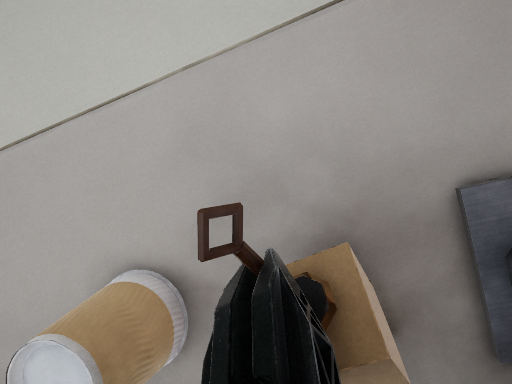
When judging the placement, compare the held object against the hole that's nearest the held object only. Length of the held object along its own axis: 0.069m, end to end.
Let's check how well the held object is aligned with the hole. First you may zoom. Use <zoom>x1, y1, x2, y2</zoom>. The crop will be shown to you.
<zoom>180, 174, 390, 384</zoom>
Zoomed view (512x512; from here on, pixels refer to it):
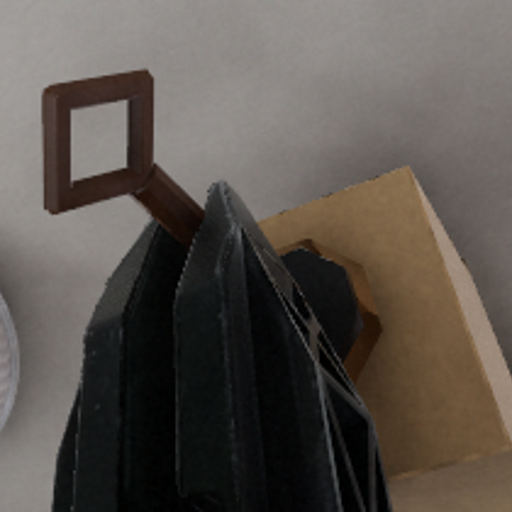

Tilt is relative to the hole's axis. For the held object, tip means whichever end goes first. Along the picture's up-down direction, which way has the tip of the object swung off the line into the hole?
Downward

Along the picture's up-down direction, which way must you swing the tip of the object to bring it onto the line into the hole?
Upward

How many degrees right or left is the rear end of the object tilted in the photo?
5.0° left.

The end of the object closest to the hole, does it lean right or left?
It leans right.

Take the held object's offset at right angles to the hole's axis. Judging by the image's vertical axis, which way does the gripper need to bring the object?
Up

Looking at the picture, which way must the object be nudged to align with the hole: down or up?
Up

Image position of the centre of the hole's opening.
(294, 322)

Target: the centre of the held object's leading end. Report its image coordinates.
(294, 323)

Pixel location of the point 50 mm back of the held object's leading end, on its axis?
(133, 171)

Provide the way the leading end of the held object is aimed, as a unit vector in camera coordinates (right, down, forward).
[0.52, 0.62, 0.59]

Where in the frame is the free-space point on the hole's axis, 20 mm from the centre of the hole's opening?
(250, 281)

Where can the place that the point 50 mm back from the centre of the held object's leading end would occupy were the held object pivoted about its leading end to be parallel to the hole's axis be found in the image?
(159, 195)

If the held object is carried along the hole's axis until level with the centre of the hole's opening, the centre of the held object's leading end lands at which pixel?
(302, 331)
